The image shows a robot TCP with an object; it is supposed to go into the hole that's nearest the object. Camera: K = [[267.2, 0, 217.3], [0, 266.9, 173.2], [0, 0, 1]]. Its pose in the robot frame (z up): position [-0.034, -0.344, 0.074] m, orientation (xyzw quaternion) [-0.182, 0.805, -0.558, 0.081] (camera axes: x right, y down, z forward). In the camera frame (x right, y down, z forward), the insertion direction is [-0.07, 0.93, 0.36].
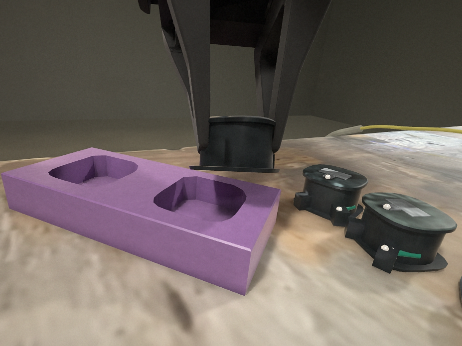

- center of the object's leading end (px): [236, 170]
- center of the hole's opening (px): [203, 195]
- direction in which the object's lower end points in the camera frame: [-0.04, 1.00, 0.03]
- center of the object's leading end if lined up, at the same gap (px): [205, 169]
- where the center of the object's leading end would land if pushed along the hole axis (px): [234, 196]
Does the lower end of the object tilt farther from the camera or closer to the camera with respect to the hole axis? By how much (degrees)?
19.6° closer
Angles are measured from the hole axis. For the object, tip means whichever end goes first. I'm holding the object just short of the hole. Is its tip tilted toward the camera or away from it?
Toward the camera.
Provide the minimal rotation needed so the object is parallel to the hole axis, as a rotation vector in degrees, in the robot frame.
[-17, -9, 0]
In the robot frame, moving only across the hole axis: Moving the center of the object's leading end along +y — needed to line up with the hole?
yes
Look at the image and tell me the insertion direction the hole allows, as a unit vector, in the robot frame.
[0.00, 0.00, -1.00]
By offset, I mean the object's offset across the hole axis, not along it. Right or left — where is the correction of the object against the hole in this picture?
Left
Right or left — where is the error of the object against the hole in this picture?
Right
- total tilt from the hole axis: 19.8°
